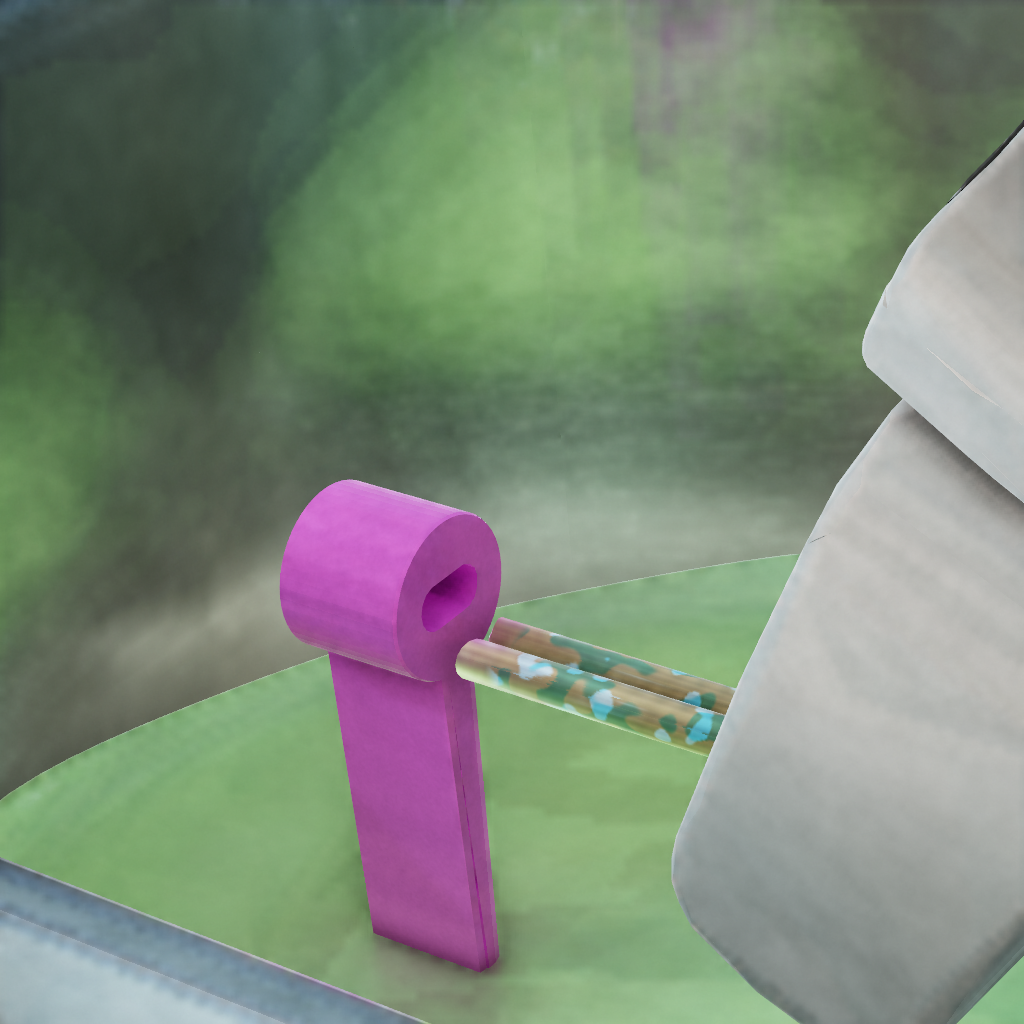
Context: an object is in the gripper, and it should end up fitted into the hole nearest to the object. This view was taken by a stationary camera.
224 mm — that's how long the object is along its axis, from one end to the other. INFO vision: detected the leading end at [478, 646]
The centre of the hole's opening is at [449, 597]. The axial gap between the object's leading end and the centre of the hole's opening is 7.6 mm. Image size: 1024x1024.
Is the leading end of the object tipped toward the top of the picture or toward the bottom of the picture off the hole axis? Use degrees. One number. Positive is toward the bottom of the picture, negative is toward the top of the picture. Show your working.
Leading end at [478, 646]
30 mm back along its center line: [631, 694]
If it were straight, that would be at [632, 693]
The difference has a component of 0.5 px toward the bottom of the picture
At about 6.43 px/mm, that's 0.5 / 6.43 = 0.1 mm
Its rear end leans asin(0.1 / 30) = 0° that way
Answer: 0

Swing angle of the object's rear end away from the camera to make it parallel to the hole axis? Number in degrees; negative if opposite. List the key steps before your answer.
If it were straight, the object would be seen about 56° from end-on
It's seen about 56° from end-on
Its rear end leans 56 - 56 = 0°
Answer: 0

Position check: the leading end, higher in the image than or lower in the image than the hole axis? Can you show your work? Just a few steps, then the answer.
Leading end at [478, 646], hole at [449, 597]
Gap along the axis ≈ 7.6 mm
Pushed straight in, it lands at [440, 634]
Its miss has a component of 37.8 px toward the bottom of the picture
Scale that way ≈ 6.2 px/mm
Offset = 37.8 / 6.2 = 6.1 mm
Answer: Lower
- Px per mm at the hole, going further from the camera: 3.5
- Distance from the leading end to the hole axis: 6.1 mm
